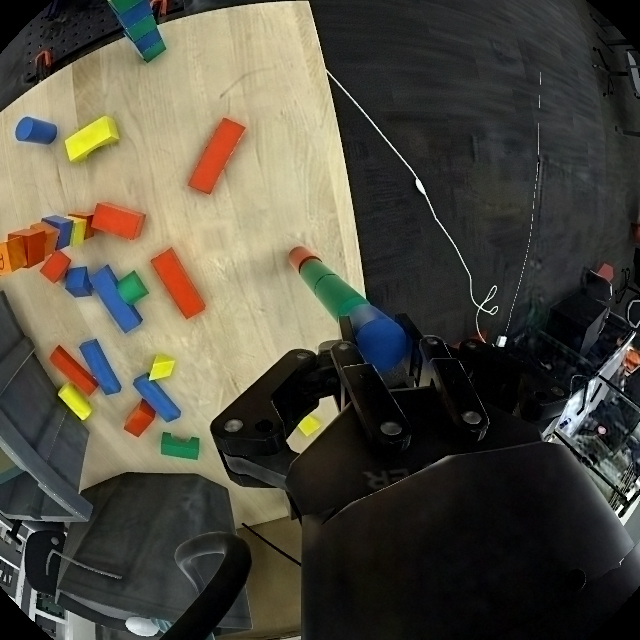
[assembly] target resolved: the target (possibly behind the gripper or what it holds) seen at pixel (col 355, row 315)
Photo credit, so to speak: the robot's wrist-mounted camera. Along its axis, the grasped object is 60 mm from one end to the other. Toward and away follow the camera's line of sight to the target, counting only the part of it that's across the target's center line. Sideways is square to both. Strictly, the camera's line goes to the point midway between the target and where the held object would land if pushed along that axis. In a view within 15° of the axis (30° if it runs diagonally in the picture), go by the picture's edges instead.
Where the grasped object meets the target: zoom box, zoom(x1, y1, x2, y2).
zoom(300, 280, 430, 410)
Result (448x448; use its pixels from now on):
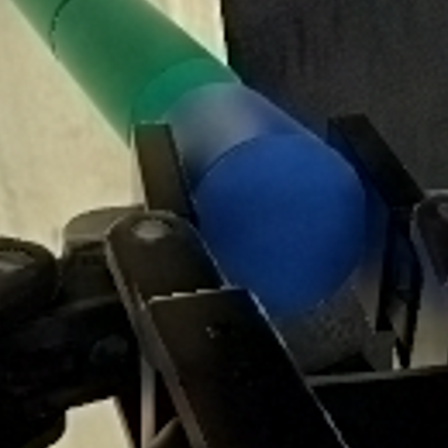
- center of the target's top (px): (190, 121)
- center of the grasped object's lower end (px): (220, 152)
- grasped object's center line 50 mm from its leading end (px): (266, 213)
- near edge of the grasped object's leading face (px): (173, 102)
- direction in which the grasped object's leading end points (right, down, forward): [0.00, -0.18, 0.98]
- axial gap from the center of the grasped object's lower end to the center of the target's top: 15.3 mm
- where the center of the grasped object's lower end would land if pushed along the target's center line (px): (191, 122)
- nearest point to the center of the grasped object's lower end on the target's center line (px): (218, 151)
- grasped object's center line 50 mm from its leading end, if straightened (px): (340, 278)
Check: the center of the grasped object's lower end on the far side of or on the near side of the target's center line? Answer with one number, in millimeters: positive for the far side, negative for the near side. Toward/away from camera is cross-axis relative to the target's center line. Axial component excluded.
0.4
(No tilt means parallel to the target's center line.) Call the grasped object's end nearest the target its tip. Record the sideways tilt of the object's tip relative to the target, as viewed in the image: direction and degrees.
Right, 2°
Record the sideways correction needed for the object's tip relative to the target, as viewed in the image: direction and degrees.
Left, 2°
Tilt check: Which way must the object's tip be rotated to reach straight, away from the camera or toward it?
The tip must be rotated 23° toward the camera.
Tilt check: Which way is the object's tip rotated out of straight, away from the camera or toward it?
The tip is rotated 23° away from the camera.
